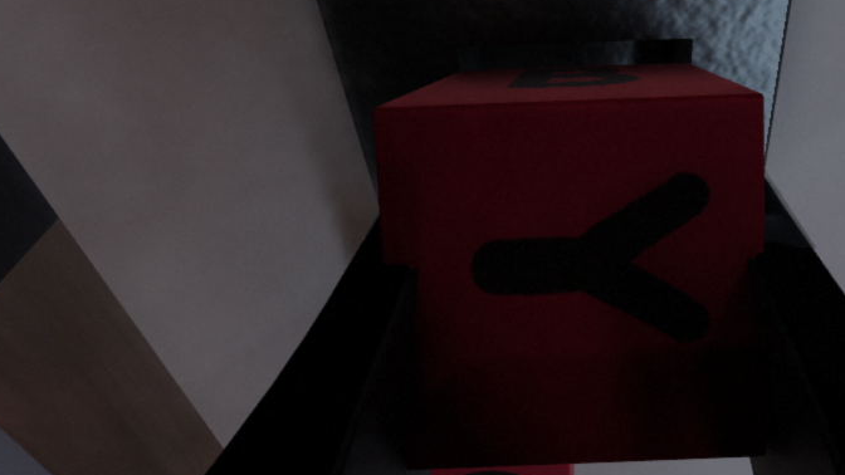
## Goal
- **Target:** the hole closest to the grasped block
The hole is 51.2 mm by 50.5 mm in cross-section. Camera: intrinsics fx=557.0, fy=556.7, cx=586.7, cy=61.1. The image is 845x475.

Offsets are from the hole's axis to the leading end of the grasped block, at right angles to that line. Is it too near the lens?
No

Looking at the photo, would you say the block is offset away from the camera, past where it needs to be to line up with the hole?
Yes

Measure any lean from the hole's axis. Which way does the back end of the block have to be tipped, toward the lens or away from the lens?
Away from the lens

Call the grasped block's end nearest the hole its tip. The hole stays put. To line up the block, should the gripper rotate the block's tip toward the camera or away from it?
Rotate the tip 26° toward the camera.
